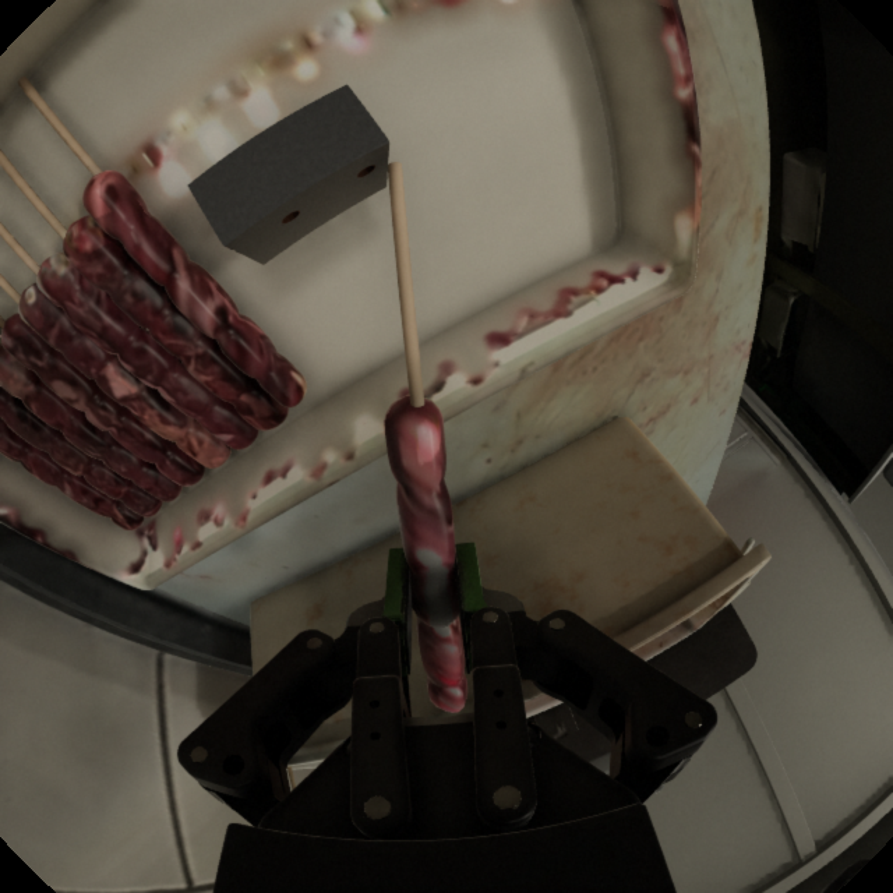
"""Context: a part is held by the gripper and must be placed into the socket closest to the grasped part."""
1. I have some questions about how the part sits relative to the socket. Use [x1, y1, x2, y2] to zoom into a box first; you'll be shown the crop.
[340, 80, 480, 220]
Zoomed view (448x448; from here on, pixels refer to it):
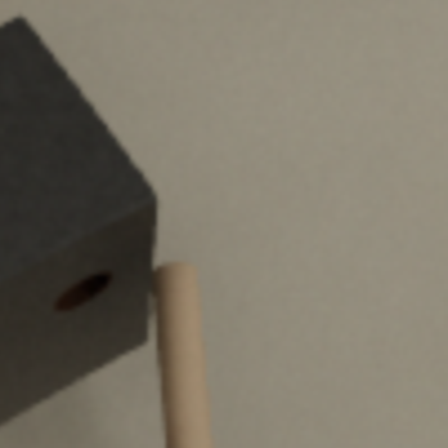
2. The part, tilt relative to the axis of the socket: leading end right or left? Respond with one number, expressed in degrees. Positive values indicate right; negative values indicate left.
26
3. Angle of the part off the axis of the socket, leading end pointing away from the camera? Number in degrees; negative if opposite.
4
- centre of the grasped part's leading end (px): [174, 268]
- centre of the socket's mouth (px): [83, 291]
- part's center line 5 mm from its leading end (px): [178, 317]
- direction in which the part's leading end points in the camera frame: [-0.08, -0.94, -0.33]
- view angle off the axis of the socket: 70 degrees
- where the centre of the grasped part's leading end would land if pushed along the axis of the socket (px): [159, 248]
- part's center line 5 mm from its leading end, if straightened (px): [202, 309]
